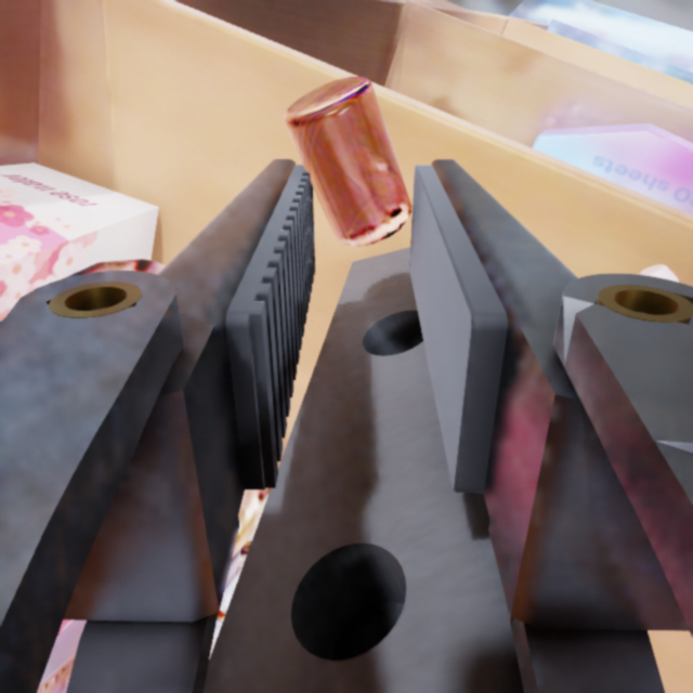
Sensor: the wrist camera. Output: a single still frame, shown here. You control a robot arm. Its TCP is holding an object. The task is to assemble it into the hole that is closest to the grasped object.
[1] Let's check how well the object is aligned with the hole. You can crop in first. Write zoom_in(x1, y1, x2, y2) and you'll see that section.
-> zoom_in(240, 0, 660, 420)
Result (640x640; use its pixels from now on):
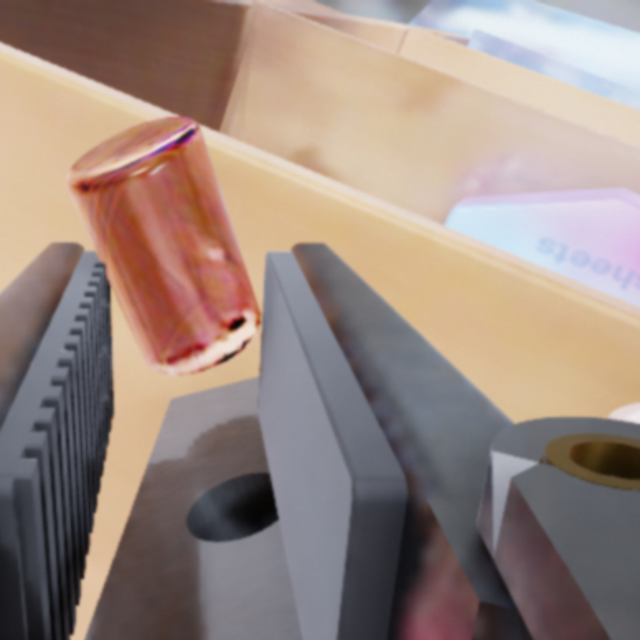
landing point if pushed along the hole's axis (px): [264, 510]

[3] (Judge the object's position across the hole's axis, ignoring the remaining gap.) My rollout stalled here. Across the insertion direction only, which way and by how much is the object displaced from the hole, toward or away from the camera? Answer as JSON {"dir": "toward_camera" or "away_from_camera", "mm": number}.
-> {"dir": "toward_camera", "mm": 4}

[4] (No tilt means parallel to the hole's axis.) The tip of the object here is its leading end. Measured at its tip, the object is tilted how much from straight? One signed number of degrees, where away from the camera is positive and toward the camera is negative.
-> +8°

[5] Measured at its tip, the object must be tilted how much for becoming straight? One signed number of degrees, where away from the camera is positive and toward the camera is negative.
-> -8°
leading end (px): [203, 341]

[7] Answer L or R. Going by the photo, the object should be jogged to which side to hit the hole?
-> L

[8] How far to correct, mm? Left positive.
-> 3 mm
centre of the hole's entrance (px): [239, 505]
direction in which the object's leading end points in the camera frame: [0.35, 0.71, 0.61]
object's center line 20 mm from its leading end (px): [144, 187]
